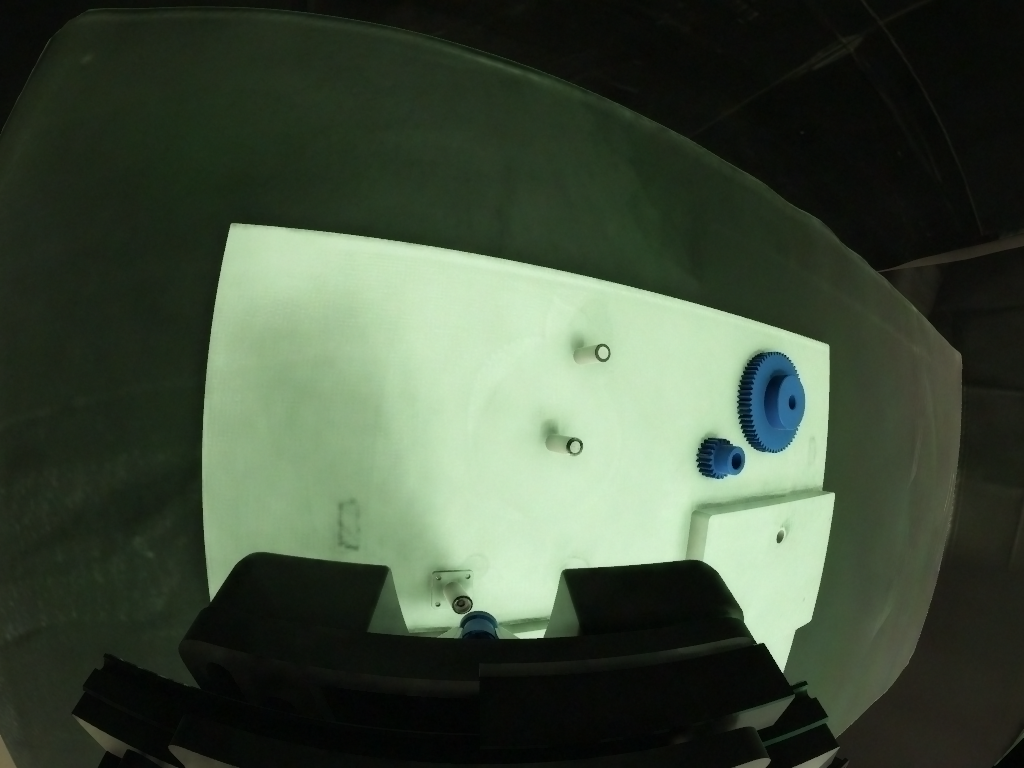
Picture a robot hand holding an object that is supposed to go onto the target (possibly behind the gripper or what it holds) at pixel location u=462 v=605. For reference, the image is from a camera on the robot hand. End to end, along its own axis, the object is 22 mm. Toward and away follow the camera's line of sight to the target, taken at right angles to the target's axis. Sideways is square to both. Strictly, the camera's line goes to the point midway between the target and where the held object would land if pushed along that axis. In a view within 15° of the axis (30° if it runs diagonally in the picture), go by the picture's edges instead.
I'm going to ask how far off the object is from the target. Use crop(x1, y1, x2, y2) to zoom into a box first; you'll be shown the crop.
crop(430, 580, 530, 680)
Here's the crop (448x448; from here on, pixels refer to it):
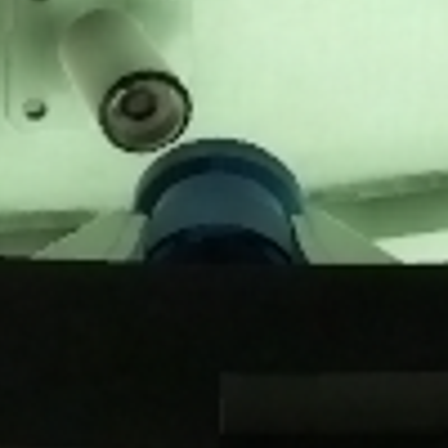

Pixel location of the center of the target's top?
(146, 114)

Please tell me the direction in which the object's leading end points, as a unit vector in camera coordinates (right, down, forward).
[-0.06, 0.05, 1.00]

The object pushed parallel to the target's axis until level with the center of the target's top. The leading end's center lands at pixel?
(184, 158)

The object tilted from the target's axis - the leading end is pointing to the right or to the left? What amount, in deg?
right, 16 deg

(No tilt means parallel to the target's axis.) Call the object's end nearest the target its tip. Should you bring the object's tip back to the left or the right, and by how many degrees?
The left, 16°

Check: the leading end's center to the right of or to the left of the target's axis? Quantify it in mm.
right, 1 mm

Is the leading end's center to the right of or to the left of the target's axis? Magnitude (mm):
right, 1 mm

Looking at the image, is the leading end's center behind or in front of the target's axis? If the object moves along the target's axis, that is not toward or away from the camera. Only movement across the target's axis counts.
behind

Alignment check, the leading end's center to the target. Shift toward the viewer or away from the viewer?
toward
